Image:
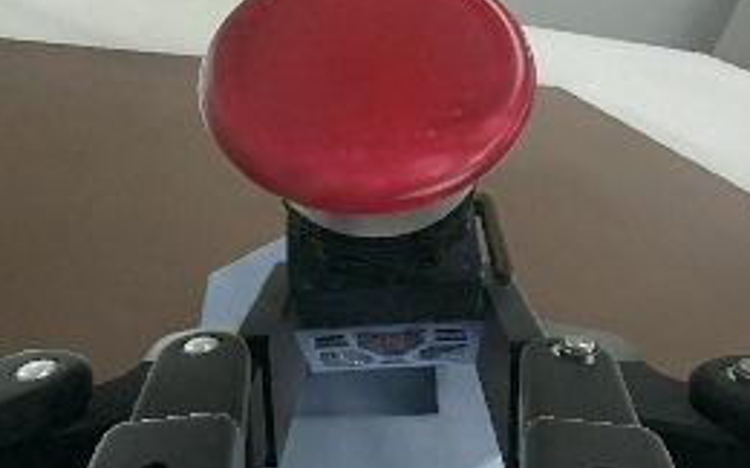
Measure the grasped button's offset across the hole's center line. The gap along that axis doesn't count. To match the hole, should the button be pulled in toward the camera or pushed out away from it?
Pulled in
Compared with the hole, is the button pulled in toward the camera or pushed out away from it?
Pushed out
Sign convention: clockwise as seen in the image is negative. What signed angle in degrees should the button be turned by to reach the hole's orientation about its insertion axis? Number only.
-2.2
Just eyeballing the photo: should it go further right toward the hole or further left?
It should go further left.
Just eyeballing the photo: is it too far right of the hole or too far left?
It's too far right.
